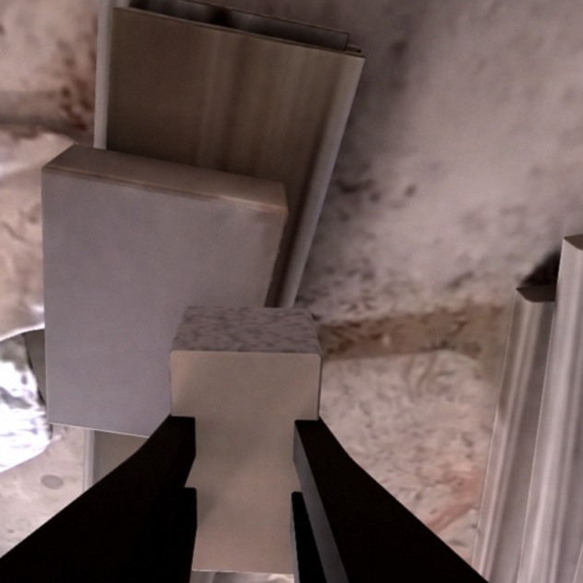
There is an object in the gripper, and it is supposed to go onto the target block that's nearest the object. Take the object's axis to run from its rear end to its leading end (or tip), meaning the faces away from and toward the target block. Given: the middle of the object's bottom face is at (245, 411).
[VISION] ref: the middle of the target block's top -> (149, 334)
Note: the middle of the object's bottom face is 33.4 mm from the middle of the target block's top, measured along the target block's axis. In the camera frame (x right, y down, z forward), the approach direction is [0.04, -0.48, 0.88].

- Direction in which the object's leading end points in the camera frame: [0.04, -0.30, 0.95]
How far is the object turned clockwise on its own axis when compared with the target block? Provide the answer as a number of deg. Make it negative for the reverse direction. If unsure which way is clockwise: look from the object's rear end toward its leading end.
-10.6
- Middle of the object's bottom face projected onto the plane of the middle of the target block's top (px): (248, 329)
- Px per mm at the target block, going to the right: 3.1
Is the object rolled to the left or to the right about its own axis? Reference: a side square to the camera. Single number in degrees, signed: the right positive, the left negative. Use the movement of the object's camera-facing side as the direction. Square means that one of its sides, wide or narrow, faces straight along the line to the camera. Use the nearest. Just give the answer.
-1.2
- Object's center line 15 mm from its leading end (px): (244, 454)
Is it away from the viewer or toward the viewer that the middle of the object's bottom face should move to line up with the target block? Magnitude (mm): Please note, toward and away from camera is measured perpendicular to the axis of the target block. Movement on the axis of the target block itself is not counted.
Away, 8.7 mm
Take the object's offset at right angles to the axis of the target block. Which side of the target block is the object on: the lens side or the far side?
the lens side
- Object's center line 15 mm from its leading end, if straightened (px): (244, 464)
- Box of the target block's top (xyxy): [37, 165, 290, 453]
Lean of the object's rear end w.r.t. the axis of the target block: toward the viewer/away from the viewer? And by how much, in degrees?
Toward, 10.5°
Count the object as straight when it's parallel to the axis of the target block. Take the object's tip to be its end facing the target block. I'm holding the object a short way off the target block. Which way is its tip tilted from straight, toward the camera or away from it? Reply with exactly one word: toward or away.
away
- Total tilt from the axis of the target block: 10.7°
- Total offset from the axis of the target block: 32.0 mm
